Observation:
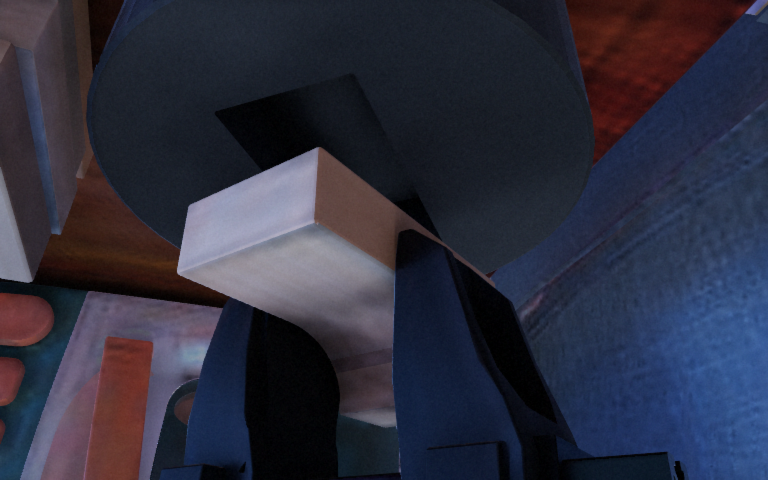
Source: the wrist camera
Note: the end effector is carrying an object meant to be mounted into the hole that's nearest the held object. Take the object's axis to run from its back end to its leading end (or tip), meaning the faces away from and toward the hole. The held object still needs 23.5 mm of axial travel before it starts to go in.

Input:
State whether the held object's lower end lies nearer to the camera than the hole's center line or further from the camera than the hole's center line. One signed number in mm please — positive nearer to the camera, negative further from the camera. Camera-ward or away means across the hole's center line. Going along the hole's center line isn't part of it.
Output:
11
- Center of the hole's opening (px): [343, 186]
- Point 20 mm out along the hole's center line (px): [338, 259]
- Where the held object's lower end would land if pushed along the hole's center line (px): [365, 156]
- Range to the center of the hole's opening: 13.9 cm
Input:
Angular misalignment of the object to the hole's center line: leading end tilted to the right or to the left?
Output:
Left
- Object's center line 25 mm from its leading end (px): [357, 373]
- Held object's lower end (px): [360, 247]
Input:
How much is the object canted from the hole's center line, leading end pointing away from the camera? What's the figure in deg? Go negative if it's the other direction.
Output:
-5
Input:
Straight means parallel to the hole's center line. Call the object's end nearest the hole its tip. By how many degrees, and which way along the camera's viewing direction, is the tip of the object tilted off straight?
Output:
5° toward the camera
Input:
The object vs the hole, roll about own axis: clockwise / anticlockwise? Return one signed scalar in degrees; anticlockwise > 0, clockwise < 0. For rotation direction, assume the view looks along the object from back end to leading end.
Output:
14
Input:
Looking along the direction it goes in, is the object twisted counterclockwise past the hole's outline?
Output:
Yes.
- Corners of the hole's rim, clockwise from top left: [213, 112], [353, 72], [443, 242], [337, 261]
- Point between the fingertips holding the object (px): [371, 276]
